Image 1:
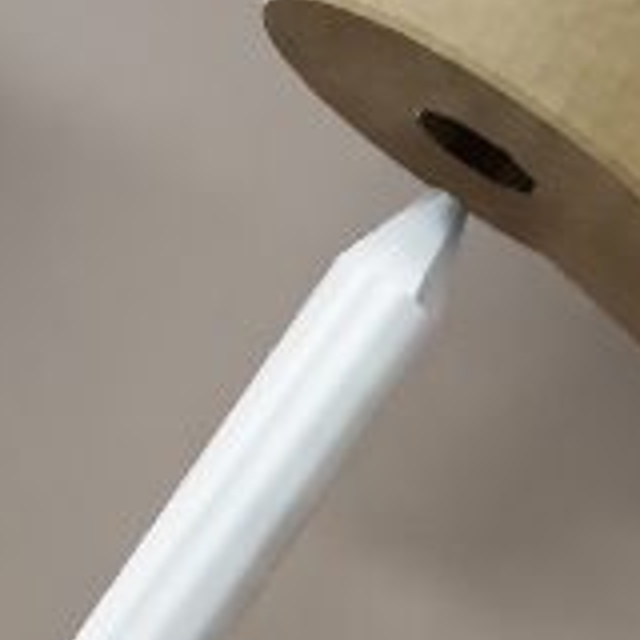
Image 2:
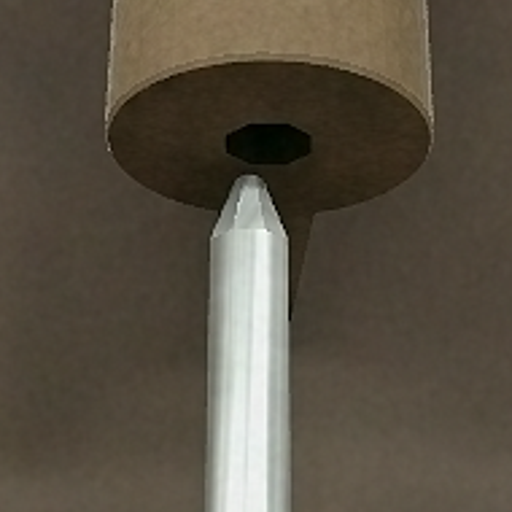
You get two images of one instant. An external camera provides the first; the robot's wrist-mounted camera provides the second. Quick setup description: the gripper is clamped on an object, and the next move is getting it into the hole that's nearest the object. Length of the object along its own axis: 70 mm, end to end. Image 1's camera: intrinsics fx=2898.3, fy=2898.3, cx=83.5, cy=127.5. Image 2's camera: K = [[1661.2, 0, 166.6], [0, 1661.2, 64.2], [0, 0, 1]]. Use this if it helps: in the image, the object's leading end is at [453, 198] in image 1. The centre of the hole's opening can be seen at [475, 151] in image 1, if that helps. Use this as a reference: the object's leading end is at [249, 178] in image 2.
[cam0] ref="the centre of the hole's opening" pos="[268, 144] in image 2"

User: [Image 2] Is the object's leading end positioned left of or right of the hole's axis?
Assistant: Left
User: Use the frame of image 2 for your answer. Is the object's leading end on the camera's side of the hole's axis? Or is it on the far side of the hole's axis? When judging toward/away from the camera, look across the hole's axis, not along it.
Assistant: Far side
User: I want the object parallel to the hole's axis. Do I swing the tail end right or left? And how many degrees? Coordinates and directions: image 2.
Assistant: 0.4° left
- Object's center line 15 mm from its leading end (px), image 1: [310, 407]
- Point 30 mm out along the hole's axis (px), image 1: [182, 581]
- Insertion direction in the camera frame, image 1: [0.57, -0.81, 0.16]
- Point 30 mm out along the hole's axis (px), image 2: [266, 460]
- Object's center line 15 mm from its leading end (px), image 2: [248, 328]
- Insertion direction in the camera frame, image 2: [0.04, -0.85, 0.52]
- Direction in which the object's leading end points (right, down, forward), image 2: [0.03, -0.85, 0.53]
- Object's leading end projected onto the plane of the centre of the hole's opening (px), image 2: [249, 155]
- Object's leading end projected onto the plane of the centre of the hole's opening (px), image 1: [475, 165]
